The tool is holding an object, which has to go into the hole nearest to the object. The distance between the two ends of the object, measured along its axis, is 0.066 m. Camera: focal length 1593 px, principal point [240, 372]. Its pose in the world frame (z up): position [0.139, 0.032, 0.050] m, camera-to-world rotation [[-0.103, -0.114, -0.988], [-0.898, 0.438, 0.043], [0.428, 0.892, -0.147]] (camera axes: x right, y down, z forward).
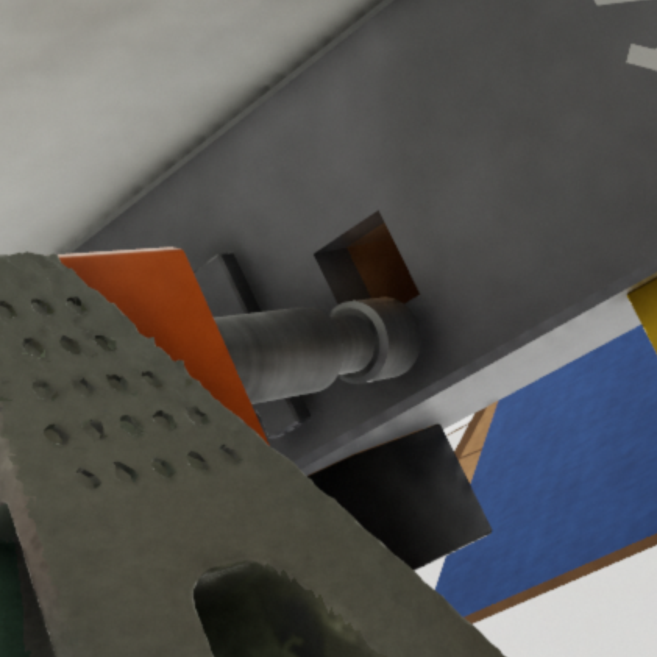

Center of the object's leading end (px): [390, 336]
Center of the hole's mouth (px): [365, 273]
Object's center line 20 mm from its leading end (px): [264, 356]
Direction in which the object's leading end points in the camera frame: [0.64, -0.10, 0.77]
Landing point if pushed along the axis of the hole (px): [395, 335]
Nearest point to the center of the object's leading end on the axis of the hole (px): [360, 274]
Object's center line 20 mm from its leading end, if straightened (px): [266, 368]
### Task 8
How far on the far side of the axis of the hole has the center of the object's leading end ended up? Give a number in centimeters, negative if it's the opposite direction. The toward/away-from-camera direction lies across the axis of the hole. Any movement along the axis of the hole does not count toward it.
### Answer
-0.19
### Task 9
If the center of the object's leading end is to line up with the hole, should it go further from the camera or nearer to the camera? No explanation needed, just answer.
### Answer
Further
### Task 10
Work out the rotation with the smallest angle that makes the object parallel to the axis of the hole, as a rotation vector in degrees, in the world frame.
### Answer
[2, -2, 1]
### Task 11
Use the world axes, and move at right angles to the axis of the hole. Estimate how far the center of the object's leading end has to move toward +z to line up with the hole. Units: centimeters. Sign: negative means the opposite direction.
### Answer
-0.70
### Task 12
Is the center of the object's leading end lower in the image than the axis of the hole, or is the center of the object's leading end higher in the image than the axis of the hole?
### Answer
Lower
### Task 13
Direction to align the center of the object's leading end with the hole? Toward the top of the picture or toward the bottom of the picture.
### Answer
Up
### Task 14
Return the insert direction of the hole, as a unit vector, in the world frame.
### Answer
[-0.80, -0.60, 0.01]
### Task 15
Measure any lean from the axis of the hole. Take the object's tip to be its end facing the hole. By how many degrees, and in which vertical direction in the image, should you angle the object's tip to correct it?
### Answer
3.2° up
